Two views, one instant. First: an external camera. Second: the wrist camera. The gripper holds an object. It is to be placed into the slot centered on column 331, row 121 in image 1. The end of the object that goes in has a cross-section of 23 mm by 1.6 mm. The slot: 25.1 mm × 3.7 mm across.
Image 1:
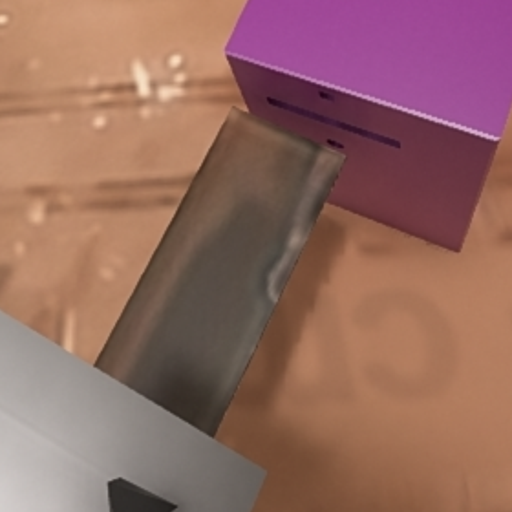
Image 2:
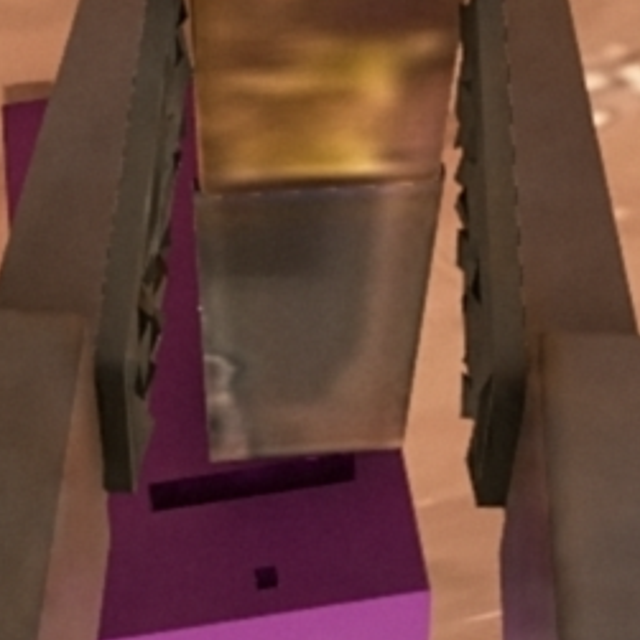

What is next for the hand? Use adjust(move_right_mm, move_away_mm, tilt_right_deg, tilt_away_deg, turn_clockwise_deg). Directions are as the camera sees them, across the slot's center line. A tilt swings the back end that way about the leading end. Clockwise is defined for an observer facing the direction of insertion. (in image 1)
adjust(6.5, -2.9, 3, 1, -4)
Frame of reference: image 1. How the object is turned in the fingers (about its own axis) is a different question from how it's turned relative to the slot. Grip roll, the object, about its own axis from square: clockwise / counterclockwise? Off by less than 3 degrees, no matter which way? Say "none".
counterclockwise
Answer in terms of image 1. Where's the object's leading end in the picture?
(288, 130)
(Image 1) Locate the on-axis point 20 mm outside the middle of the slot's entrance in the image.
(289, 223)
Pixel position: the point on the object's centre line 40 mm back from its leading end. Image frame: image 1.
(186, 332)
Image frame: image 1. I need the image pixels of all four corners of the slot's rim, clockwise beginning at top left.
(265, 96), (400, 141), (400, 149), (268, 103)
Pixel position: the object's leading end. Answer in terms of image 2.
(306, 448)
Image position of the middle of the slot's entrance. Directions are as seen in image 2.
(252, 482)
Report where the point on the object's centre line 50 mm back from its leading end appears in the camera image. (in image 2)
(316, 243)
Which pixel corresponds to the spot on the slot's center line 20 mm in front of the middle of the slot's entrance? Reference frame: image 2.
(241, 410)
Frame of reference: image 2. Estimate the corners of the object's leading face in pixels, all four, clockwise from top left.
(211, 449), (399, 435), (401, 448), (212, 462)
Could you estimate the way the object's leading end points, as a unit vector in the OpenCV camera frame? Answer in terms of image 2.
[0.00, 0.58, 0.81]
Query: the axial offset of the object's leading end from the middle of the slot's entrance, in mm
4 mm
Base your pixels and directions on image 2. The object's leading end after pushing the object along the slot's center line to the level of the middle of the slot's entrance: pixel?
(307, 462)
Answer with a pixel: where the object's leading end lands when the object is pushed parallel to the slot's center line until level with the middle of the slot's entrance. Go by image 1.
(296, 112)
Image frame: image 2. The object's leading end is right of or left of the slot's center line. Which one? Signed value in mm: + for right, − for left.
+7
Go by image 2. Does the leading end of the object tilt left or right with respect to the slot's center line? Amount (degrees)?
left, 3 degrees
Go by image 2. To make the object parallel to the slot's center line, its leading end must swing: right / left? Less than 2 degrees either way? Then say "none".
right
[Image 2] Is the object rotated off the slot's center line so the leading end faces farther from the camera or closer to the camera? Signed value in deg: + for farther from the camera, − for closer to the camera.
+1
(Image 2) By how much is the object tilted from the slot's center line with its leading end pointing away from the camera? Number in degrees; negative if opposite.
+1
